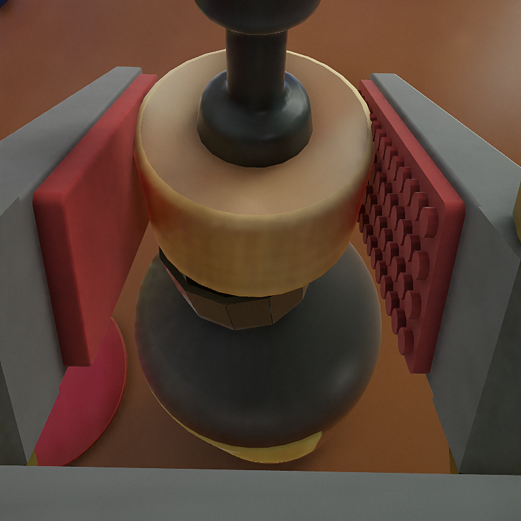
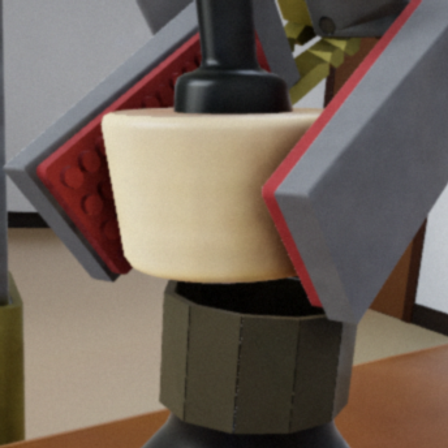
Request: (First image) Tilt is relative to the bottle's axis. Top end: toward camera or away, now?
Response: away
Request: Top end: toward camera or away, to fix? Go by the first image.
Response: toward
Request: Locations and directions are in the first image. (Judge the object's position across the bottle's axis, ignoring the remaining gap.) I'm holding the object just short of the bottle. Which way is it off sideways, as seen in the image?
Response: Right.
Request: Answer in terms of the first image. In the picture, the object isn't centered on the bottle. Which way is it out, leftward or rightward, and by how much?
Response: Rightward, 3.9 mm
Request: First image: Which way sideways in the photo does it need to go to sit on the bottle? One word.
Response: left
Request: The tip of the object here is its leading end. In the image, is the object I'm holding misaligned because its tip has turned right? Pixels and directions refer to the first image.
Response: No
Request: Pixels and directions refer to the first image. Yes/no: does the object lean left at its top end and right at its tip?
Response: no
